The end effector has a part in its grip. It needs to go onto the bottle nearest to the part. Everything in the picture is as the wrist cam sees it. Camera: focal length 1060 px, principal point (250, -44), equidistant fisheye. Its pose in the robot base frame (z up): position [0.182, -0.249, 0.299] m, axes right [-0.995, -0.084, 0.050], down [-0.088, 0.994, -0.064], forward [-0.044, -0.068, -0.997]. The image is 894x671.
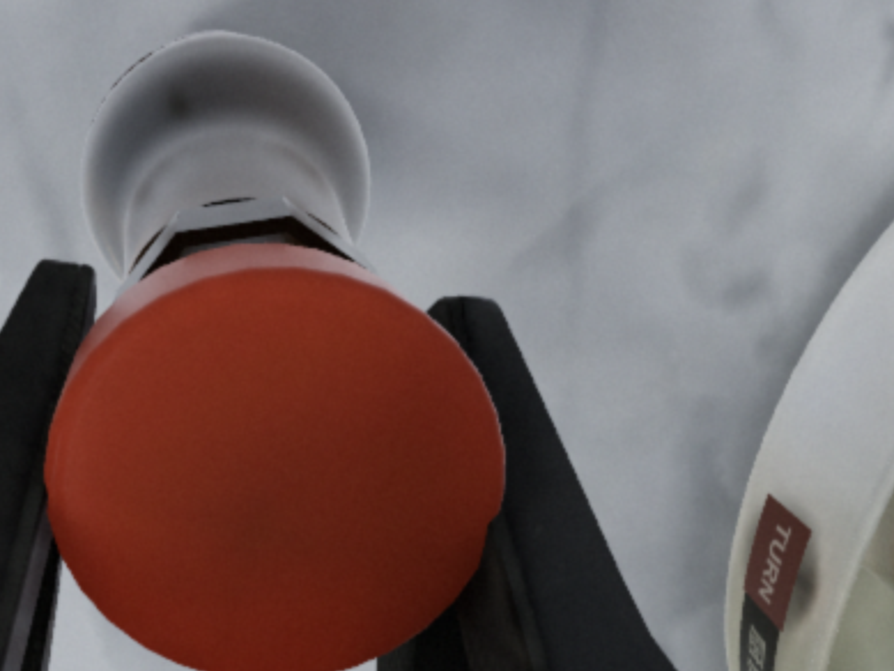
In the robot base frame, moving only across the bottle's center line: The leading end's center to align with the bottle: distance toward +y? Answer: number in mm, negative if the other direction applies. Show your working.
Move to the right ≈ 0.4 mm, along [-0.97, -0.24, 0.00]
Move further from the camera ≈ -2.7 mm, along [-0.24, 0.97, 0.00]
y: 0.4 × -0.24 + -2.7 × 0.97 = -2.7 mm
So: -2.7

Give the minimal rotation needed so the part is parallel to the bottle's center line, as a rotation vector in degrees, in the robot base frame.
[-4, 2, 0]

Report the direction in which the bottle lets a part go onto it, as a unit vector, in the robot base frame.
[0.00, 0.00, -1.00]

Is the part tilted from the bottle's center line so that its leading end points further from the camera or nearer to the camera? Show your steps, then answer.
Leading end at (261, 430)
10 mm back along its center line: (276, 475)
If it were straight, that would be at (270, 483)
The difference has a component of 7.0 px nearer to the camera
At about 13.07 px/mm, that's 7.0 / 13.07 = 0.5 mm
Its tail end leans asin(0.5 / 10) = 3° that way, so its leading end points further from the camera
So: Further

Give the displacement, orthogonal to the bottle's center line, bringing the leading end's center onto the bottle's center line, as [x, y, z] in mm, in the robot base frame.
[0.3, -2.7, 0.0]

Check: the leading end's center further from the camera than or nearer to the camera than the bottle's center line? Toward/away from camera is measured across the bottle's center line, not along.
Further

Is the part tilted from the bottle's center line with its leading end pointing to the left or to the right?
Left

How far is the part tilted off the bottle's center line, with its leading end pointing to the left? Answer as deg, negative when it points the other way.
3

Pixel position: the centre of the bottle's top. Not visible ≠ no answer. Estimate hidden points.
(253, 354)

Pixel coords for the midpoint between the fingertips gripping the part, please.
(260, 312)

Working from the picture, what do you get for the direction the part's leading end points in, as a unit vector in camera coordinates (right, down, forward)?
[-0.09, 0.12, 0.99]

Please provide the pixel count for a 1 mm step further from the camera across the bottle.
10.9

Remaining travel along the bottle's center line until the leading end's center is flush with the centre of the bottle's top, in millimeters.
11.0 mm

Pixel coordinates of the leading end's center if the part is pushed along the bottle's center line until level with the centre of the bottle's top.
(253, 383)
